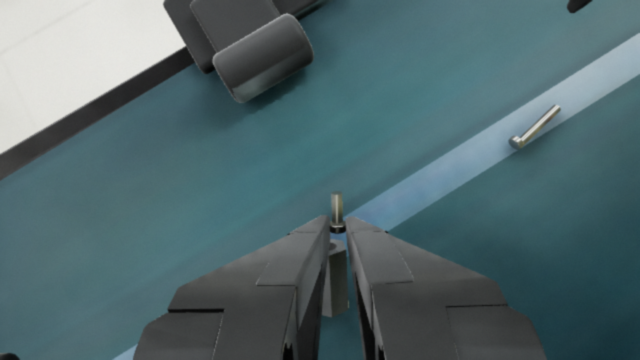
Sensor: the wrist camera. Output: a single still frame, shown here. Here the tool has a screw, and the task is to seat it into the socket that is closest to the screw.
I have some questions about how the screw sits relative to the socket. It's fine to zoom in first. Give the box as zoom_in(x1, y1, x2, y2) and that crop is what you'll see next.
zoom_in(280, 170, 400, 290)
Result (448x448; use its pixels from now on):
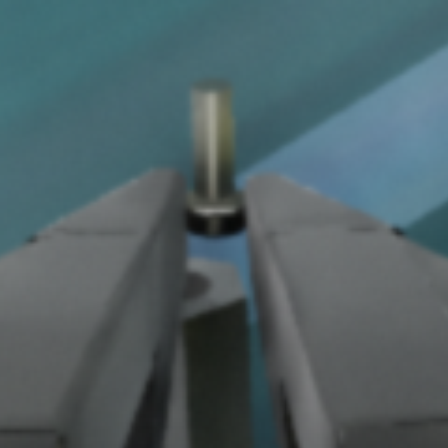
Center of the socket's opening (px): (175, 285)
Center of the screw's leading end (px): (216, 225)
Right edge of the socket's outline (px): (211, 284)
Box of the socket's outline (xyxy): [138, 269, 211, 301]
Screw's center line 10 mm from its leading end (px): (214, 130)
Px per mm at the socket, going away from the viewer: 4.2
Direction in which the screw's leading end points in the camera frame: [0.04, 0.95, 0.30]
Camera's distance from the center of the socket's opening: 17.8 cm
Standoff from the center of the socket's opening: 10 mm
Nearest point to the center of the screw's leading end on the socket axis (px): (170, 194)
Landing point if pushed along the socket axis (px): (220, 319)
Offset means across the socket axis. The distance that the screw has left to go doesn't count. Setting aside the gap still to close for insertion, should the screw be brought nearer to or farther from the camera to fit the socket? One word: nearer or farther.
farther
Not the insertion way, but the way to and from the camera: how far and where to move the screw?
8 mm farther from the camera
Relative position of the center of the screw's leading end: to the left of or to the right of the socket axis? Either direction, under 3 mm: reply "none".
Right
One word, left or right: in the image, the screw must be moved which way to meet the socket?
left
